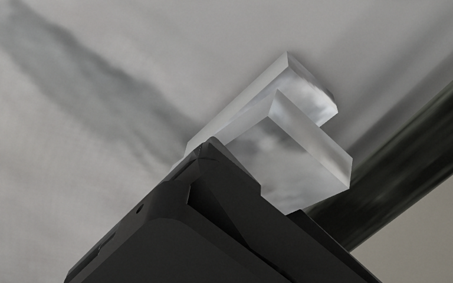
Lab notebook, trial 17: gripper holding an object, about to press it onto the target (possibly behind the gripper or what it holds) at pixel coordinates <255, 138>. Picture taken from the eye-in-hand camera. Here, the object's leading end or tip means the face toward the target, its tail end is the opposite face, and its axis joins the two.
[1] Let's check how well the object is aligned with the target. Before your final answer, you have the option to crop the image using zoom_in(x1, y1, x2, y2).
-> zoom_in(130, 10, 390, 270)
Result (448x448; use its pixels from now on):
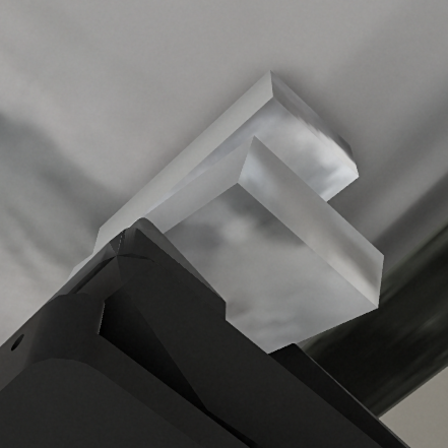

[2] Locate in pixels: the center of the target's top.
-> [217, 221]

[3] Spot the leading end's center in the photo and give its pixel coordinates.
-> [213, 262]

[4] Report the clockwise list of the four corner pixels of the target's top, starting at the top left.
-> [89, 260], [273, 94], [360, 176], [172, 322]

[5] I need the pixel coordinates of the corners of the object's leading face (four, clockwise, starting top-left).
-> [73, 267], [254, 135], [383, 255], [184, 353]

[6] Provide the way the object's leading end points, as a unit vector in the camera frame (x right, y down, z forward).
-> [0.29, -0.66, 0.69]

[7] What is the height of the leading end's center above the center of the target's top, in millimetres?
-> 23 mm

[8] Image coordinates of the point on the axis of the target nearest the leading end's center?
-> [215, 267]

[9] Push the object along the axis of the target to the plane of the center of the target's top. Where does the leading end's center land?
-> [215, 216]

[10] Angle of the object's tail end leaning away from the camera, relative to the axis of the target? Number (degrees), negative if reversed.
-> +9

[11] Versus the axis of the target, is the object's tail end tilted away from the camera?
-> Yes

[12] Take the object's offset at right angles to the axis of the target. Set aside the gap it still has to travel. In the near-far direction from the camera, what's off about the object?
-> It's too near the camera.

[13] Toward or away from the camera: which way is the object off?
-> Toward the camera

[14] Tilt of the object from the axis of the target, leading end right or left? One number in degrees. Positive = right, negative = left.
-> +12

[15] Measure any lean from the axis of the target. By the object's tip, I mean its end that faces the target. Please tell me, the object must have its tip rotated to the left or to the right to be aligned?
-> To the left.

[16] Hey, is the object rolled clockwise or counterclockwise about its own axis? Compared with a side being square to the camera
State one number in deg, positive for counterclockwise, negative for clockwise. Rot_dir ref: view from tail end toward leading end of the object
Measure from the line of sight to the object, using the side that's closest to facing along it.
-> -29

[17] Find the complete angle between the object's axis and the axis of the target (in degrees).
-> 15°
